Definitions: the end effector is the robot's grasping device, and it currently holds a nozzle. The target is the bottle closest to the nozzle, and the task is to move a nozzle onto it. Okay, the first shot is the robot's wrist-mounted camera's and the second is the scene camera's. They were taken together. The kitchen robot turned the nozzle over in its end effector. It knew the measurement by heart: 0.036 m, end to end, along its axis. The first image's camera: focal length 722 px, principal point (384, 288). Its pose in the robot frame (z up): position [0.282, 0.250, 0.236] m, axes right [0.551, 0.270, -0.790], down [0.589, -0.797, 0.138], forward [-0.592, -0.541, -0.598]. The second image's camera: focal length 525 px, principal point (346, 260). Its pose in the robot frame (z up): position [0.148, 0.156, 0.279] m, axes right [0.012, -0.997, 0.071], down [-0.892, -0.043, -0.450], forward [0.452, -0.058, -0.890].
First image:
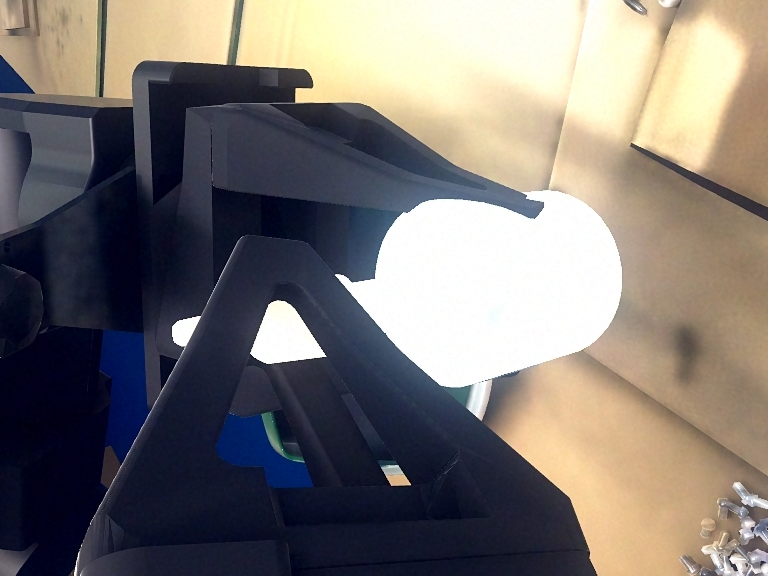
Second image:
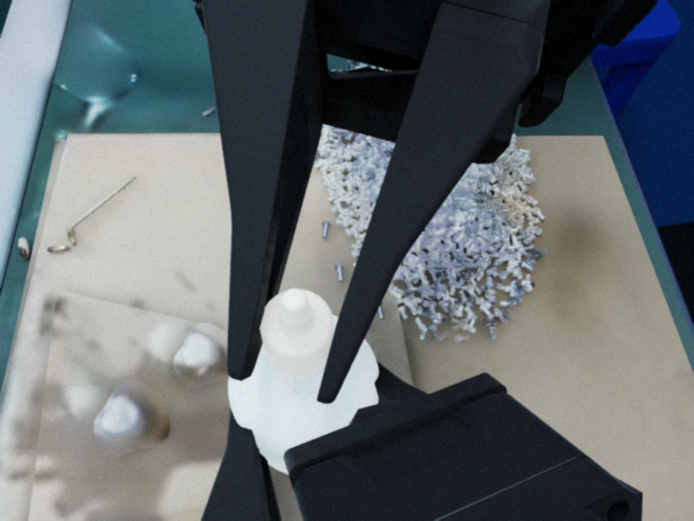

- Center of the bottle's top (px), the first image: (349, 312)
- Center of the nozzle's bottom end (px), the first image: (341, 314)
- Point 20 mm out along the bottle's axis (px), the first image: (268, 327)
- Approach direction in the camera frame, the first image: [0.79, -0.14, 0.60]
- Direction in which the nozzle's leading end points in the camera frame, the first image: [0.84, -0.09, 0.53]
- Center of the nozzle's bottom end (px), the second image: (299, 343)
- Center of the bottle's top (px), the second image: (305, 355)
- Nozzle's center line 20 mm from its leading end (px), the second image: (298, 323)
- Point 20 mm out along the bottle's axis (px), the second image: (305, 328)
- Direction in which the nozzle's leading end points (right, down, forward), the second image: [-0.08, 0.36, 0.93]
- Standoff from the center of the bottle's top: 0.004 m
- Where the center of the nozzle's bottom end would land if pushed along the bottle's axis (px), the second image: (299, 347)
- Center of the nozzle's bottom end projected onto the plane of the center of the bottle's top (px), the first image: (355, 311)
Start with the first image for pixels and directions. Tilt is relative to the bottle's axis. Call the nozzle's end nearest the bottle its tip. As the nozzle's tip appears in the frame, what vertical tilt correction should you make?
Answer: Tip tilted up
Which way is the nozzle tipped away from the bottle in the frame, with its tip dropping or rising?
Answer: dropping
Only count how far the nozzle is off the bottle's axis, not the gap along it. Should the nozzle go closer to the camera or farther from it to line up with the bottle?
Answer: Farther
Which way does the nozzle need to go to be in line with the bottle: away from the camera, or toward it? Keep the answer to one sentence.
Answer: It needs to go away from the camera.
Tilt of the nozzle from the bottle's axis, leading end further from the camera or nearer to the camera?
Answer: Nearer
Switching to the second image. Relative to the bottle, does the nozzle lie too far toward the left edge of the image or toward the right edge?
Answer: It lies too far toward the left edge.
